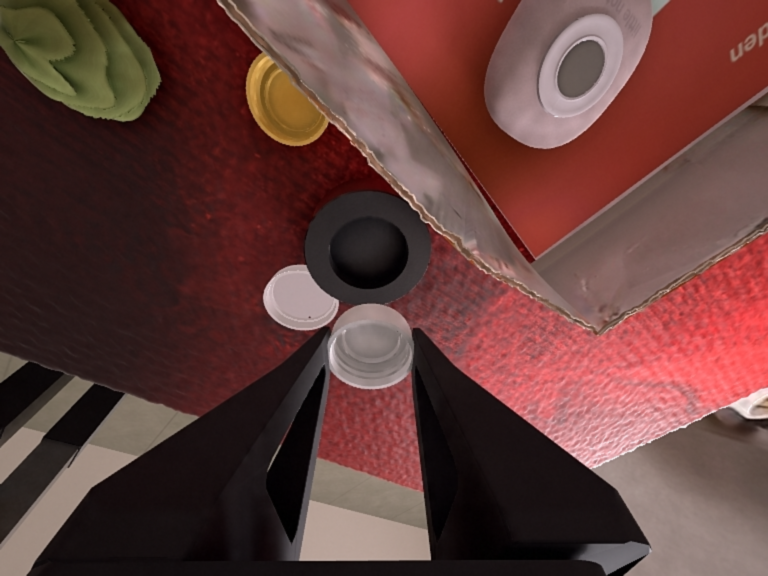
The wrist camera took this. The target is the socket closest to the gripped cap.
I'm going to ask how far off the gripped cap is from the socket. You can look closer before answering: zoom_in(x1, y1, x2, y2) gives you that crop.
zoom_in(230, 150, 470, 390)
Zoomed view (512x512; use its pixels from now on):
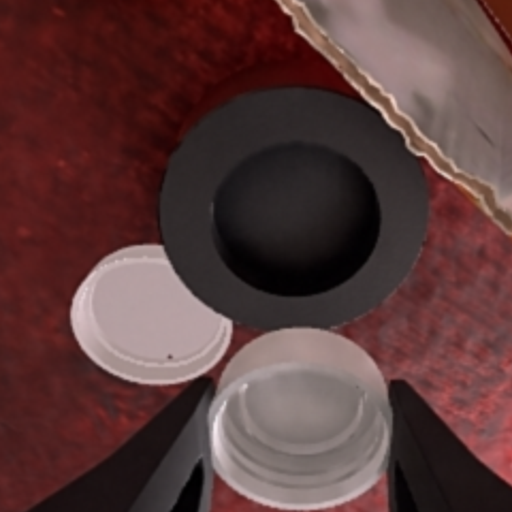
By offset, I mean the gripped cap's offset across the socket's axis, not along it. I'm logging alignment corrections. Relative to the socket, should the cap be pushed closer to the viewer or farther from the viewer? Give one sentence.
It should be pushed closer to the viewer.
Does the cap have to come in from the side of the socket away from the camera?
Yes
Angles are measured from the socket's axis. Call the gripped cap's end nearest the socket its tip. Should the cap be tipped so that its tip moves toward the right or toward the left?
Its tip should move toward the left.
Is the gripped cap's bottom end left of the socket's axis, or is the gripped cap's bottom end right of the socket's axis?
left
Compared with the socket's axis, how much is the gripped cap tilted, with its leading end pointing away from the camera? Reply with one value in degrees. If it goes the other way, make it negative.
+5
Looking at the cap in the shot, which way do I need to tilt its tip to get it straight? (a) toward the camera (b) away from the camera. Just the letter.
a
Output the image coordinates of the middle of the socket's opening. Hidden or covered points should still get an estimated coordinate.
[296, 225]
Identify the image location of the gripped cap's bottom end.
[302, 395]
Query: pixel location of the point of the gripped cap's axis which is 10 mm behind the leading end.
[301, 428]
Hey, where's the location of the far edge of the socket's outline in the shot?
[302, 296]
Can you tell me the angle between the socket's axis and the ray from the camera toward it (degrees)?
26
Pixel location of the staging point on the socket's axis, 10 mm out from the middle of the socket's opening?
[298, 246]
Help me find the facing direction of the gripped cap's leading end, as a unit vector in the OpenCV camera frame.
[-0.01, -0.46, 0.89]
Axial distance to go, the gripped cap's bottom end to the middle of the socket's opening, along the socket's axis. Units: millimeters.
32 mm
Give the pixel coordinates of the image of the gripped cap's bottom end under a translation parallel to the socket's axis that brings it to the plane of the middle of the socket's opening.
[296, 307]
